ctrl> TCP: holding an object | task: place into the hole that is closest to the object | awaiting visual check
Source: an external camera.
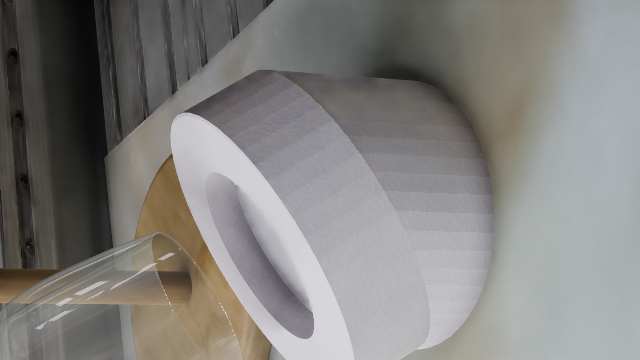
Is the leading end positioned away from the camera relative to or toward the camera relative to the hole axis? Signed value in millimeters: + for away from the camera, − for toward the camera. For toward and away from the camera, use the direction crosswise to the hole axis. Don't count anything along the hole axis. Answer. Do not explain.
12
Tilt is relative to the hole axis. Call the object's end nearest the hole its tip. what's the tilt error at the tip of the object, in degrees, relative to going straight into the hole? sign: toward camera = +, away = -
-2°
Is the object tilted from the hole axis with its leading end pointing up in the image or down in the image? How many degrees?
down, 1°
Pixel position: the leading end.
(196, 306)
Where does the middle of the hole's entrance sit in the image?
(258, 256)
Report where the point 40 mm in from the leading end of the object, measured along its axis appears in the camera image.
(116, 352)
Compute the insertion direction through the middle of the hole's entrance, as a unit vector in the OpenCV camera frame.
[0.81, -0.49, 0.32]
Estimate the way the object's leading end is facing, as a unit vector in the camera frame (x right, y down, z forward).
[0.82, -0.46, 0.35]
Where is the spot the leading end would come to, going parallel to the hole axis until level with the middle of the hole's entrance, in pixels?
(257, 269)
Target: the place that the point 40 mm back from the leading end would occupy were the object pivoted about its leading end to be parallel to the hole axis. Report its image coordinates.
(117, 354)
